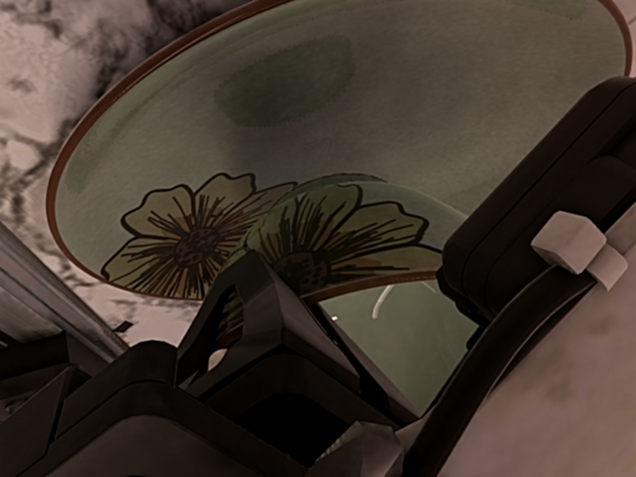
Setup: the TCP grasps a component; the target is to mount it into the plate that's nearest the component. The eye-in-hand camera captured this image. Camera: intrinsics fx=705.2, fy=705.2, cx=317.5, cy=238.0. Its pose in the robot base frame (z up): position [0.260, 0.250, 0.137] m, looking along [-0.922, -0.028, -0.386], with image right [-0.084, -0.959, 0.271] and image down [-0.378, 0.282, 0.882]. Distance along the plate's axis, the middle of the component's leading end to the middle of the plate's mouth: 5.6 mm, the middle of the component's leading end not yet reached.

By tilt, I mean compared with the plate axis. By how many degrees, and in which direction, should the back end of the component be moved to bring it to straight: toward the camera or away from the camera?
12.0°, away from the camera

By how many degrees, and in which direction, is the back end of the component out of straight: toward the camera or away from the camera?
12.0°, toward the camera

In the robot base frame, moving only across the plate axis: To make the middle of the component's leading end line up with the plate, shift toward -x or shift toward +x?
+x

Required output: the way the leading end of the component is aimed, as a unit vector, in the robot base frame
[-0.20, -0.07, -0.98]

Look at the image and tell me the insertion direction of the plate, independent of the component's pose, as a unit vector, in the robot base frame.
[0.00, 0.00, -1.00]

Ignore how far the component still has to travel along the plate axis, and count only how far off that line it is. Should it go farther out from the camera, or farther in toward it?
Farther in toward the camera, 9.5 mm.

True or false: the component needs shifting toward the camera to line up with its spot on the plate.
True

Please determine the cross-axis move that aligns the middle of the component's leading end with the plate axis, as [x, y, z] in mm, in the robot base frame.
[10.2, -8.4, 0.0]

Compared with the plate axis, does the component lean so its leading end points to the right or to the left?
Right

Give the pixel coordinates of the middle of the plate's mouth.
(349, 185)

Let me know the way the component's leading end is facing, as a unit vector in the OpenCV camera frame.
[-0.18, -0.80, 0.57]

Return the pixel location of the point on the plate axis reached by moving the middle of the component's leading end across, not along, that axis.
(353, 199)

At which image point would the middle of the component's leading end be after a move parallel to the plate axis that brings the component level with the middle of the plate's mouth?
(328, 204)

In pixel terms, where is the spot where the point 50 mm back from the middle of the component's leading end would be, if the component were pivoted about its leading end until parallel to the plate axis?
(374, 347)

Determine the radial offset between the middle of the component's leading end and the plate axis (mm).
13.2 mm
